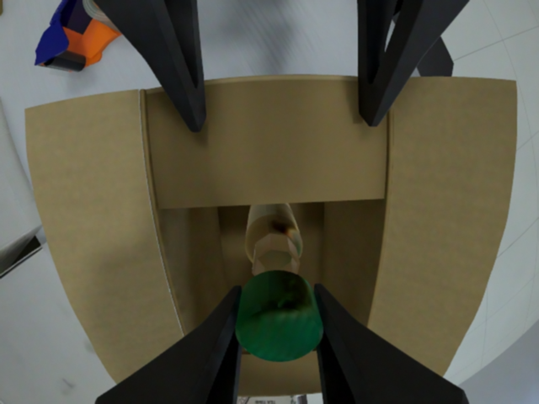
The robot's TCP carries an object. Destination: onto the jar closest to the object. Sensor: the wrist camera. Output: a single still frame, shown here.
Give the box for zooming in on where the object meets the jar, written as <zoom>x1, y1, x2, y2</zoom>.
<zoom>210, 220, 380, 390</zoom>
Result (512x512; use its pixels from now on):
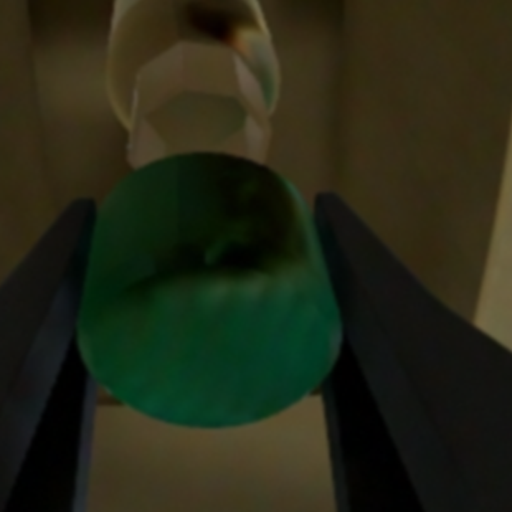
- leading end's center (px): (204, 245)
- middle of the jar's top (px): (199, 147)
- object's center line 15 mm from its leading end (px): (206, 312)
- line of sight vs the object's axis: 35°
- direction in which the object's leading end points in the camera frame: [0.02, -0.23, 0.97]
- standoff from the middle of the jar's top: 0.0330 m
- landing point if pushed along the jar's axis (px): (197, 132)
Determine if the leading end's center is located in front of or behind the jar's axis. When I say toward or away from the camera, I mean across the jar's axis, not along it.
in front
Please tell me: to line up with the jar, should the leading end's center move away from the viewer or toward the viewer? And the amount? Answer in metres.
away, 0.0032 m
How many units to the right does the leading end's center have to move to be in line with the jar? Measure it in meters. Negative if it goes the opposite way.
0.0001
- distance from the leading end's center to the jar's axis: 0.0032 m
